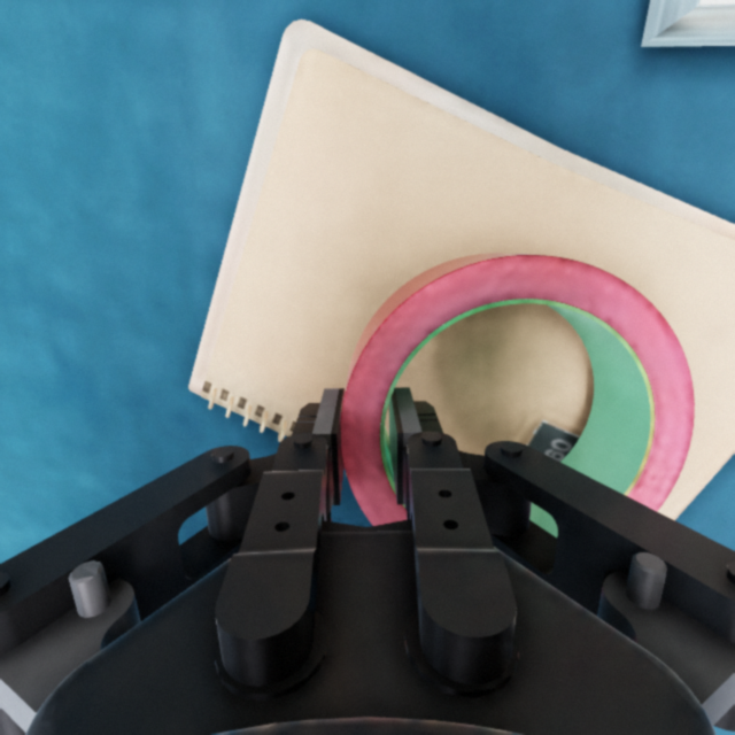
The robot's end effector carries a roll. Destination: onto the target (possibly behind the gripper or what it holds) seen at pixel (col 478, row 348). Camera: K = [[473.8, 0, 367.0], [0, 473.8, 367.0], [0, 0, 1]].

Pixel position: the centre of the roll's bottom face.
(487, 398)

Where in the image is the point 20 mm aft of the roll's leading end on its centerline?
(501, 417)

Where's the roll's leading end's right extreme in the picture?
(629, 370)

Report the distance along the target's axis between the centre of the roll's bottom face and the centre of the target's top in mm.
14.8 mm

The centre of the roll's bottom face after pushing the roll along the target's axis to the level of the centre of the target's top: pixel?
(484, 382)

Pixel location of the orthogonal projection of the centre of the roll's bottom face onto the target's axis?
(480, 361)

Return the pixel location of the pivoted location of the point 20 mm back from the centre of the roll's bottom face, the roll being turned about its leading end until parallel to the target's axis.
(491, 423)

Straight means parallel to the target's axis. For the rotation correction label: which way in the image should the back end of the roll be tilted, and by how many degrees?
Left, 11°

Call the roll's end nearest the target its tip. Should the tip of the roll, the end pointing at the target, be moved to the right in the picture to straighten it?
Yes

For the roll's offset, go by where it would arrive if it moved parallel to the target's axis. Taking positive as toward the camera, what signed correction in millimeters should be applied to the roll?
+14.5 mm

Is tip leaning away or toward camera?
away

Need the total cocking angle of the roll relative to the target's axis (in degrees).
12
